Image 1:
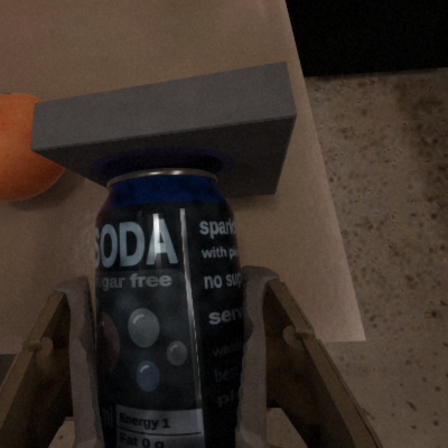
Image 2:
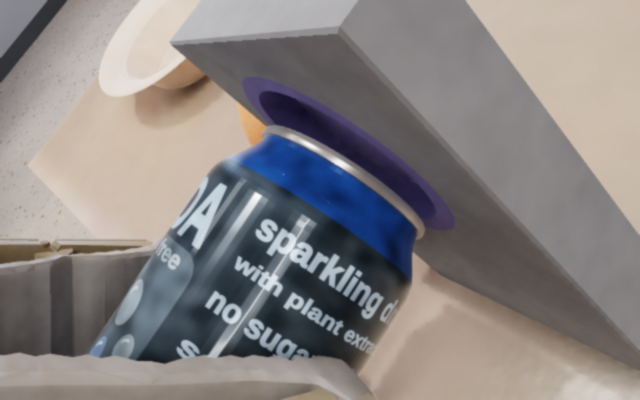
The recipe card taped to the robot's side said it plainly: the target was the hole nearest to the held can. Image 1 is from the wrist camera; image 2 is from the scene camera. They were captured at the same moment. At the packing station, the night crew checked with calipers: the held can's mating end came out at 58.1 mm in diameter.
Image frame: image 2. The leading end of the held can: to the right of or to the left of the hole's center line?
Right

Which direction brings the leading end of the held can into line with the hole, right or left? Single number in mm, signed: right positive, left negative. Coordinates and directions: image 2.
-3.4

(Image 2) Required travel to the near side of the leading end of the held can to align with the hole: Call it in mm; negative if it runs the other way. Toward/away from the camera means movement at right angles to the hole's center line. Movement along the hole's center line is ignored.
3.9

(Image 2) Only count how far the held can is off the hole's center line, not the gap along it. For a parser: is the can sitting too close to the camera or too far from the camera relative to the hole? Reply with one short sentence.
It is too far from the camera.

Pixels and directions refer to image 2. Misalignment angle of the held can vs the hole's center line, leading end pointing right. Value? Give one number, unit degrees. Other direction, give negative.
-1.2
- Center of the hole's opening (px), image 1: (161, 170)
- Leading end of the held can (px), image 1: (161, 181)
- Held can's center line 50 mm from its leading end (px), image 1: (168, 291)
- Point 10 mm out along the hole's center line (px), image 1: (162, 190)
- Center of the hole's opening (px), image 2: (345, 158)
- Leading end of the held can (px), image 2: (344, 179)
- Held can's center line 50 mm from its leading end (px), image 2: (247, 327)
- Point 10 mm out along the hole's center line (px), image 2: (325, 187)
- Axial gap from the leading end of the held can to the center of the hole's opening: 4.4 mm
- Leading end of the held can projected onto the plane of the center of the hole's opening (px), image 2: (353, 167)
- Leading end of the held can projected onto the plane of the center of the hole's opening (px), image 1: (161, 172)
